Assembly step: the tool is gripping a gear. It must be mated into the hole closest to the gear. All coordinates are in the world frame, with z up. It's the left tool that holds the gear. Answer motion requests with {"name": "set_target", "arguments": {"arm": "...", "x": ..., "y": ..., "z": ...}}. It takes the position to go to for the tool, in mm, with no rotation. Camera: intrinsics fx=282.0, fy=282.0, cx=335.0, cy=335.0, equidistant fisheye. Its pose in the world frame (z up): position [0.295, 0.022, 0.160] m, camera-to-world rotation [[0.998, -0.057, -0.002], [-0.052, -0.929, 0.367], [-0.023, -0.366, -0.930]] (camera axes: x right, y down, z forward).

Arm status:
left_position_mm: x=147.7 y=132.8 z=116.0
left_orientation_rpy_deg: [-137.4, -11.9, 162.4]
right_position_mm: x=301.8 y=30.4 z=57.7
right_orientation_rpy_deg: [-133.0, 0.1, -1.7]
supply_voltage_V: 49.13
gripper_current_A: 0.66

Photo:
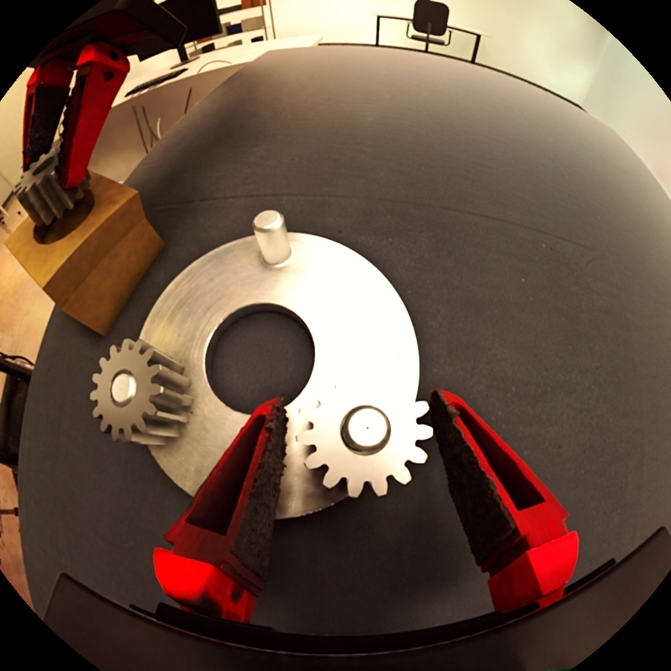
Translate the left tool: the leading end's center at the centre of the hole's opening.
{"name": "set_target", "arguments": {"arm": "left", "x": 149.7, "y": 124.6, "z": 109.9}}
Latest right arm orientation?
[-133.0, 0.1, -1.7]
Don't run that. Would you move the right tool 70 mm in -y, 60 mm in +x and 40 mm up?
{"name": "set_target", "arguments": {"arm": "right", "x": 361.8, "y": -39.6, "z": 97.7}}
